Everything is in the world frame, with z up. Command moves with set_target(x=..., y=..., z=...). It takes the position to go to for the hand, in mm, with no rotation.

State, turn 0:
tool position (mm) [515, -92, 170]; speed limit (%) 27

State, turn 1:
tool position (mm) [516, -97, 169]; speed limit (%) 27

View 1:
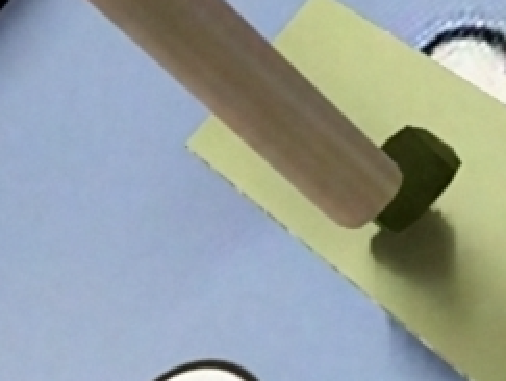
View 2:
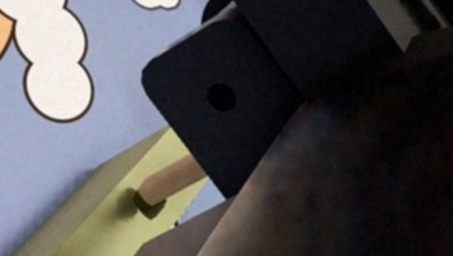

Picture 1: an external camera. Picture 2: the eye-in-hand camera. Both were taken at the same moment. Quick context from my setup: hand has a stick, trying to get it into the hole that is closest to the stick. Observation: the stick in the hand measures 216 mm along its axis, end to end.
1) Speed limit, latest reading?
27%

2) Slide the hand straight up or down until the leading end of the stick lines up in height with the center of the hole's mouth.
set_target(x=516, y=-97, z=163)

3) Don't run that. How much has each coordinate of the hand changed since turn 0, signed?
[1, -5, -1]

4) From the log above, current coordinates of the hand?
[516, -97, 169]
